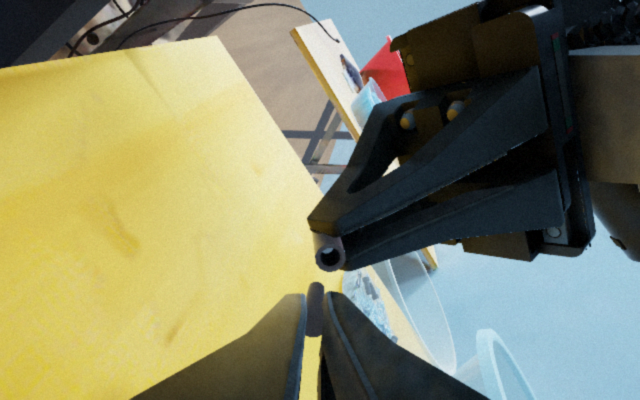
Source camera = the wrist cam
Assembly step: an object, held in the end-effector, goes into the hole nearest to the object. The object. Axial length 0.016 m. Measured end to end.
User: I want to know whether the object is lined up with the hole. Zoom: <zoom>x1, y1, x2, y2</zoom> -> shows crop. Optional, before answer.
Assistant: <zoom>250, 230, 370, 350</zoom>
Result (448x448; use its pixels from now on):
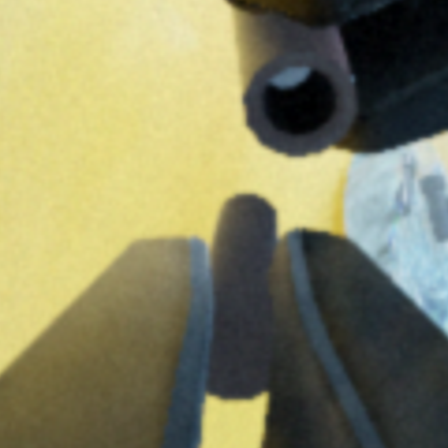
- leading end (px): x=247, y=219
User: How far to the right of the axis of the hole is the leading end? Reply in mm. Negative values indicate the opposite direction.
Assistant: -4.9
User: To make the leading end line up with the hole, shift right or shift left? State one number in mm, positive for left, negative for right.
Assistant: -4.9
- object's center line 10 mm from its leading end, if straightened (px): x=252, y=290
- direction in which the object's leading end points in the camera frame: [0.05, -0.35, 0.94]
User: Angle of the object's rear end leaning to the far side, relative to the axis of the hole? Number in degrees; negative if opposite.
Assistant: +5
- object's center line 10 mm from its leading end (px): x=239, y=302
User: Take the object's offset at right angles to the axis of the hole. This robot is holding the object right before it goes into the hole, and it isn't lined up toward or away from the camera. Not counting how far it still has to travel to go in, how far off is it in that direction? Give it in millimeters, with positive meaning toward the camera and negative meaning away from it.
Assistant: -8.0 mm
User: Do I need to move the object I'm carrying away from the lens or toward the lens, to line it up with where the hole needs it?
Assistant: I need to move it toward the lens.
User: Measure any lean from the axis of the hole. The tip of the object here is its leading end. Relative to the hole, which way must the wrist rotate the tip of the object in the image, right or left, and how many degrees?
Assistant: Left, 6 degrees
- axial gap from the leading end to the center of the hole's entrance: 1.4 mm
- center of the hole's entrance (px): x=300, y=104
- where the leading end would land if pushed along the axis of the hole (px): x=247, y=210
